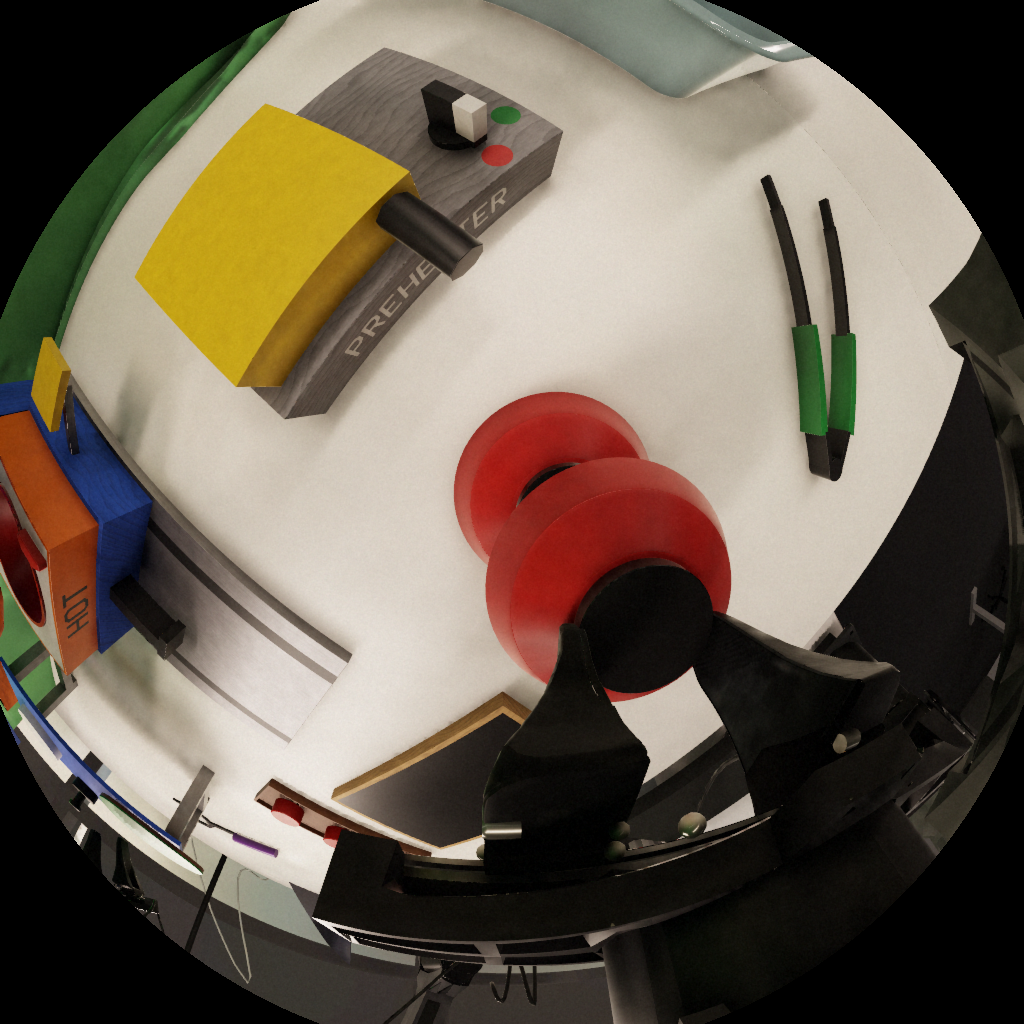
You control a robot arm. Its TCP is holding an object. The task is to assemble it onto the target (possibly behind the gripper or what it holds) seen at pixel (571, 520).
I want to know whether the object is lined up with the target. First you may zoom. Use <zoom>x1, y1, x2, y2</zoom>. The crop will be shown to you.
<zoom>370, 380, 760, 770</zoom>
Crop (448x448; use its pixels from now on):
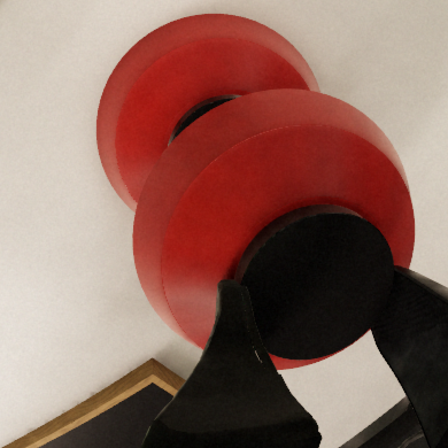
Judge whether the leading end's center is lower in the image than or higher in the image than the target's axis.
lower
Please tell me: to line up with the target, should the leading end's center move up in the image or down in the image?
up
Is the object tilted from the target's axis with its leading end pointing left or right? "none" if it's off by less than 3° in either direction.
none
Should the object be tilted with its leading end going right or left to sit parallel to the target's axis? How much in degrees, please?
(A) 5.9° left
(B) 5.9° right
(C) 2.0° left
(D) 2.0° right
C
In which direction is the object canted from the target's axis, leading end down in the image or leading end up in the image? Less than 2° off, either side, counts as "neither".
down
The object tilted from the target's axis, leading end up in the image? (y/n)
no
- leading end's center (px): [283, 240]
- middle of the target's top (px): [231, 161]
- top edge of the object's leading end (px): [291, 88]
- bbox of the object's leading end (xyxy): [132, 89, 410, 360]
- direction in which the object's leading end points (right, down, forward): [-0.01, -0.17, 0.99]
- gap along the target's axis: 16.3 mm
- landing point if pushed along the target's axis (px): [271, 220]
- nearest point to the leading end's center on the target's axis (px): [241, 177]
